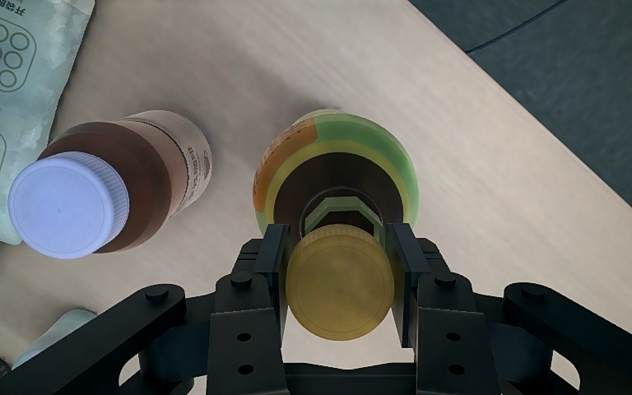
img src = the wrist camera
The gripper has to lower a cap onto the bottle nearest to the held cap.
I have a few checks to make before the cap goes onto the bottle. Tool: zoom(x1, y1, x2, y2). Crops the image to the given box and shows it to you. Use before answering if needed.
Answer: zoom(240, 150, 470, 380)
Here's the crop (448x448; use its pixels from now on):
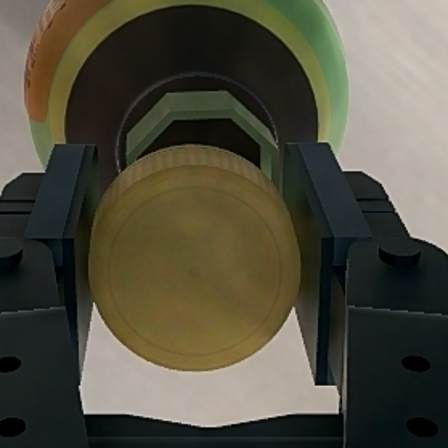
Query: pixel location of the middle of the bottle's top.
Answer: (203, 183)
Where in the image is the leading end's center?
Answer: (191, 242)
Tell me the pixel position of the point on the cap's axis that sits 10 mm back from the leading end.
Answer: (193, 259)
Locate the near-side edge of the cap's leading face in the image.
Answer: (174, 144)
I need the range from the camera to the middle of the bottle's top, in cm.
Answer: 15.7 cm
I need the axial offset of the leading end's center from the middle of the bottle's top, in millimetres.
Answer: 5
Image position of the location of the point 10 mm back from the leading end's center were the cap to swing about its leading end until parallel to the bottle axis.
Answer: (195, 267)
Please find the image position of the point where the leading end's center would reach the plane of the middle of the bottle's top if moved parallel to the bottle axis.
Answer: (190, 230)
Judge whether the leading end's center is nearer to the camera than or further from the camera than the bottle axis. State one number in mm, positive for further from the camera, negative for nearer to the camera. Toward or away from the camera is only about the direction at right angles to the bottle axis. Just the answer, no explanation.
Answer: 8
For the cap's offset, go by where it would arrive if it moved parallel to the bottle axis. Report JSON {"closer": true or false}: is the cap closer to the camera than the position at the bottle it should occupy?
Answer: {"closer": false}
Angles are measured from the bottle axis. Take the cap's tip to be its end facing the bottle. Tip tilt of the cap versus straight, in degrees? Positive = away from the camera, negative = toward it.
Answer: +8°
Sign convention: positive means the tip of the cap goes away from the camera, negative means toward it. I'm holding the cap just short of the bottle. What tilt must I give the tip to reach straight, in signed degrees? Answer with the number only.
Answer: -8
